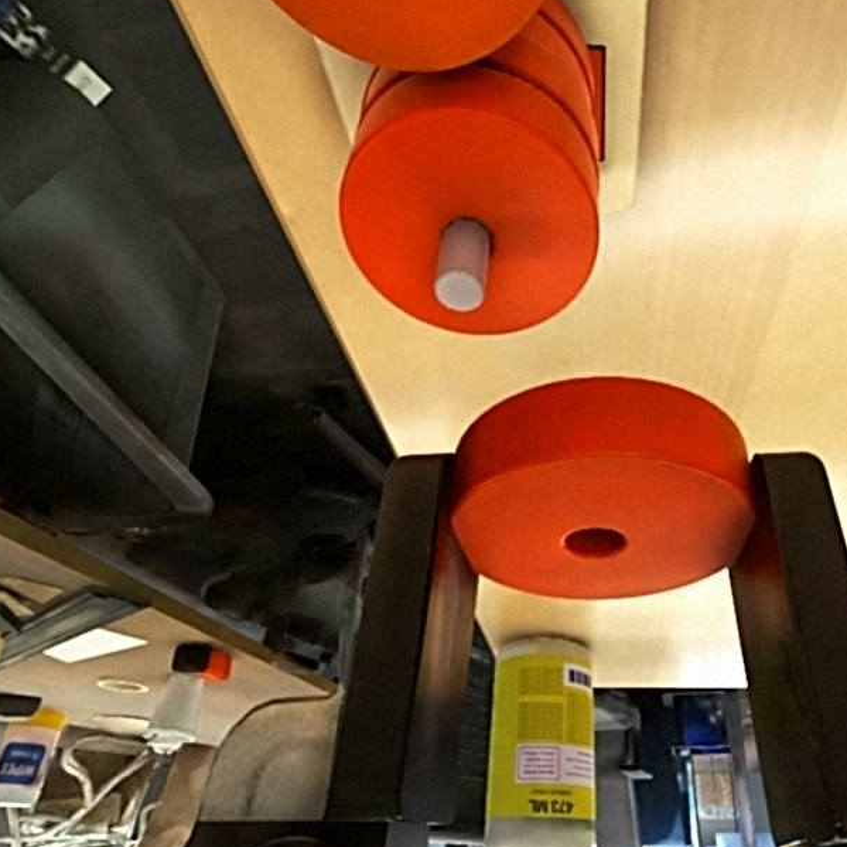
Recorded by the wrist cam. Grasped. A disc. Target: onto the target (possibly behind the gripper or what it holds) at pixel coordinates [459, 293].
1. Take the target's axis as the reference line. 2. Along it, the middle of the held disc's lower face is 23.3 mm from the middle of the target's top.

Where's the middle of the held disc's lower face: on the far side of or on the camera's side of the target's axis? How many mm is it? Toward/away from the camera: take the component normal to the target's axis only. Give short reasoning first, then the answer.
Leading end at (598, 472), target at (459, 293)
Gap along the axis ≈ 23.3 mm
Pushed straight on, it lands at (594, 340)
Its miss has a component of 38.8 px away from the camera
Scale that way ≈ 5.37 px/mm
Offset = 38.8 / 5.37 = 7.2 mm
Final answer: Far side, 7.2 mm
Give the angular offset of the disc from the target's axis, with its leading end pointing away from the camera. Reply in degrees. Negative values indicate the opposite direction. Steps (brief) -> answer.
Leading end at (598, 472)
10 mm back along its center line: (600, 541)
If it were straight, that would be at (599, 542)
The difference has a component of 0.6 px towards the camera
At about 3.87 px/mm, that's 0.6 / 3.87 = 0.2 mm
Its back end leans asin(0.2 / 10) = 1° that way, so its leading end points away from the camera
Final answer: 1
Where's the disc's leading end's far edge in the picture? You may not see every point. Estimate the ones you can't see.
(582, 539)
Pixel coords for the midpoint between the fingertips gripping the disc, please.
(598, 487)
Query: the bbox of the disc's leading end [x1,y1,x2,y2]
[453, 373, 746, 539]
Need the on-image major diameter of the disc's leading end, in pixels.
293 px
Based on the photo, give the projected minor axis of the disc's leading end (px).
165 px
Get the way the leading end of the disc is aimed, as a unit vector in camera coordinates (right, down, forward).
[0.01, -0.86, 0.51]
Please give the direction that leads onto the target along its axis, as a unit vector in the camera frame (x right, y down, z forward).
[0.02, -0.87, 0.50]
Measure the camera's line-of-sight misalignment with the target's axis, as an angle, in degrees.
42 degrees
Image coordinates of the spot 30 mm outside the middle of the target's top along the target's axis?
(434, 479)
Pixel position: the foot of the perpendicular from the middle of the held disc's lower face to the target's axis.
(441, 431)
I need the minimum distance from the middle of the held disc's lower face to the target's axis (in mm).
20.7 mm
